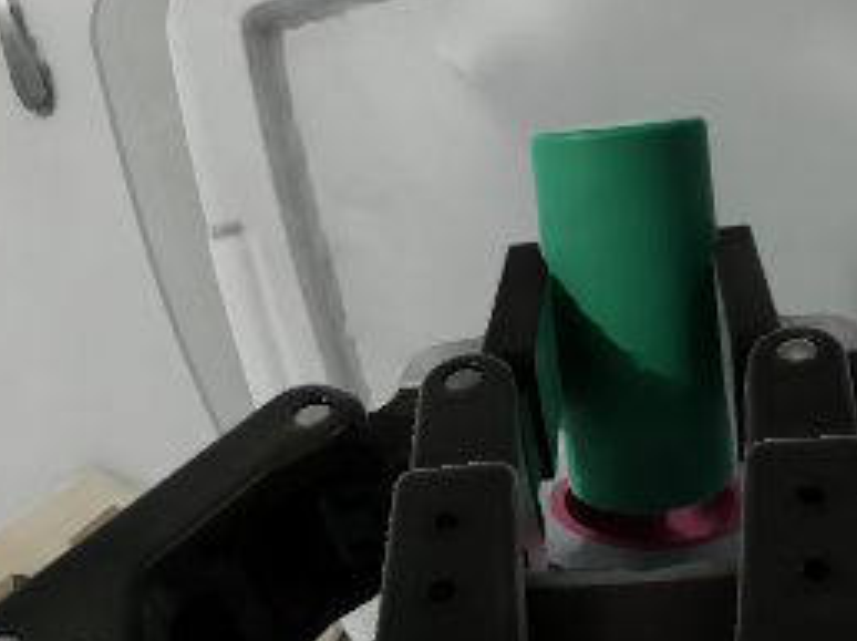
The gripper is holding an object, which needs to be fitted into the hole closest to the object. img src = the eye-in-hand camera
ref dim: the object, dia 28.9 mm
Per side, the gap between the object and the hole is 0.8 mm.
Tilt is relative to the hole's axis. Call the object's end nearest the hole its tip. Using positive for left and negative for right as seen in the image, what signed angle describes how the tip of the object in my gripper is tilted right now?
-6°
